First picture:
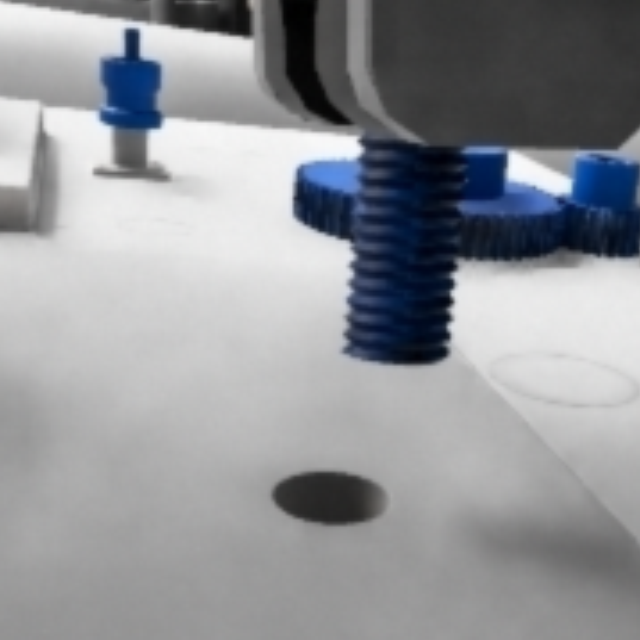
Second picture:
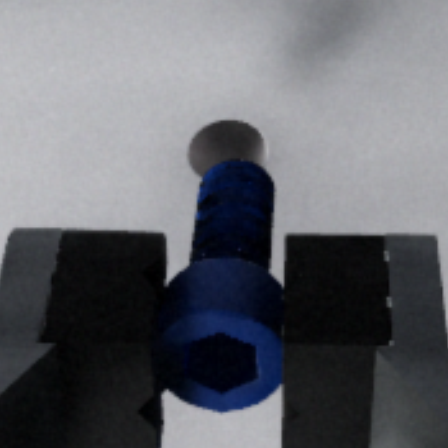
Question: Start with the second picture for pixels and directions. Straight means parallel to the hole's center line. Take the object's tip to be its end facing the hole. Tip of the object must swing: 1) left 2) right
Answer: 1
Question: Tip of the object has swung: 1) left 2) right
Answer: 2
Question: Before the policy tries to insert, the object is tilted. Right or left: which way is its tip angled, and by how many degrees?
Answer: Right, 7 degrees
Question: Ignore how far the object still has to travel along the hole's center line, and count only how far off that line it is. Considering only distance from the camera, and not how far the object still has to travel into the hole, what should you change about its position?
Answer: Move it farther from the camera
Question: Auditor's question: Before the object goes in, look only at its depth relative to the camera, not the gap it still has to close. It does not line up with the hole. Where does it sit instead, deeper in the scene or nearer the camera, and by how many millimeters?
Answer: Nearer the camera, 3.8 mm
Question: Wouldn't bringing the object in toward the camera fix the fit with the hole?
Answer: No
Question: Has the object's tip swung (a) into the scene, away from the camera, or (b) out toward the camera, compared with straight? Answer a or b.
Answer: a
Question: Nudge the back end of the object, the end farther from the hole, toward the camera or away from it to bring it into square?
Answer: Away from it
